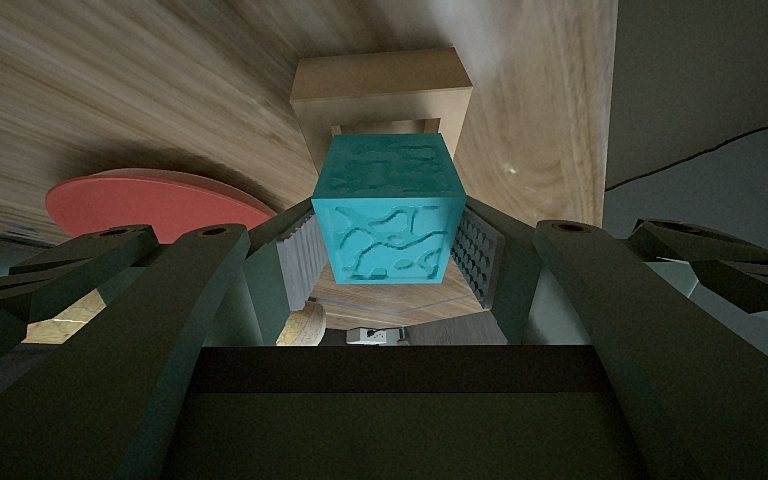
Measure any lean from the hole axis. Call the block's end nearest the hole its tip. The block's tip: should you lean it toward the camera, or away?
toward

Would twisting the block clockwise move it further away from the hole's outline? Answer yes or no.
Yes

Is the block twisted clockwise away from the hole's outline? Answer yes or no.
Yes

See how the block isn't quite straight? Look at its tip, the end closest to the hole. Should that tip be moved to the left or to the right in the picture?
Left

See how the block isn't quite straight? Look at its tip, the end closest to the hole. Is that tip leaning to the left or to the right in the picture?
Right

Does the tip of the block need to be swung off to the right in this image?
No.
